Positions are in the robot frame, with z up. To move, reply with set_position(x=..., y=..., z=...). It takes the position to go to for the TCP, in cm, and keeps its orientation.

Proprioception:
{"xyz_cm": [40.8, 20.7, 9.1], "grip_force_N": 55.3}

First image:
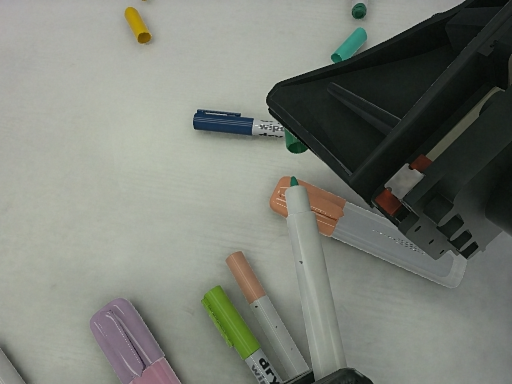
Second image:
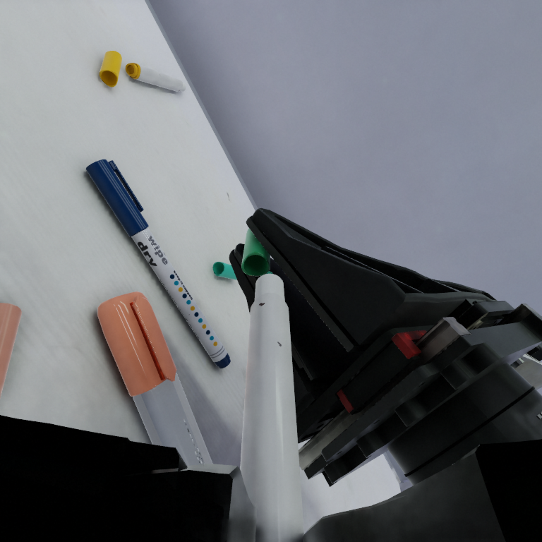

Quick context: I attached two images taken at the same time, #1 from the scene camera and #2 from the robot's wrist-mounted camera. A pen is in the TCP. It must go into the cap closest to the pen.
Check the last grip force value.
55.3 N
